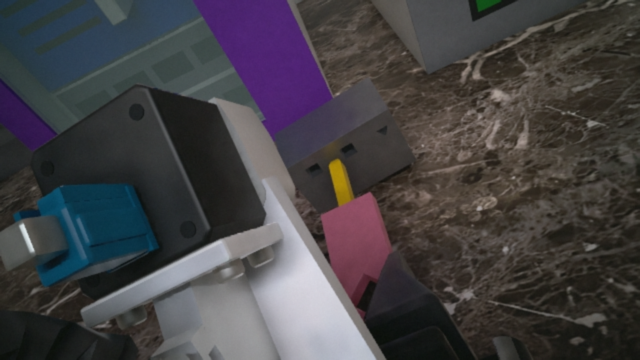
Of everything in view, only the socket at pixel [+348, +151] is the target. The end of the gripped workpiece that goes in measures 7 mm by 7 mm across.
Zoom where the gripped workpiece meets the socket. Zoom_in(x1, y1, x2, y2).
zoom_in(280, 110, 380, 210)
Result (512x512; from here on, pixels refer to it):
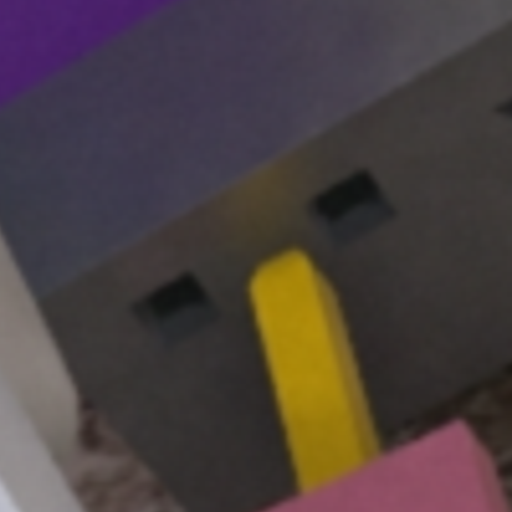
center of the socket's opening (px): (349, 210)
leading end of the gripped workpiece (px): (286, 269)
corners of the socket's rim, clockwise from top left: (301, 204), (365, 167), (397, 215), (334, 252)
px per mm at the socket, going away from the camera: 7.4
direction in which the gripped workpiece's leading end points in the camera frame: [-0.17, -0.74, 0.65]
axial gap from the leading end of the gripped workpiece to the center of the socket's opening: 4 mm
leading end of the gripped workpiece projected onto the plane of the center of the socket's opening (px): (278, 248)
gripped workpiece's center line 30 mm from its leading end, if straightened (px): (355, 452)

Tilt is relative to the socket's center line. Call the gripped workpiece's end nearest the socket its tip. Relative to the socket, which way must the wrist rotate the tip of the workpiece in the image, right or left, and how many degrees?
Left, 4 degrees

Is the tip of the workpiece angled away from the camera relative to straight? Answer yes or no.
no
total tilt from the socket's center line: 10°
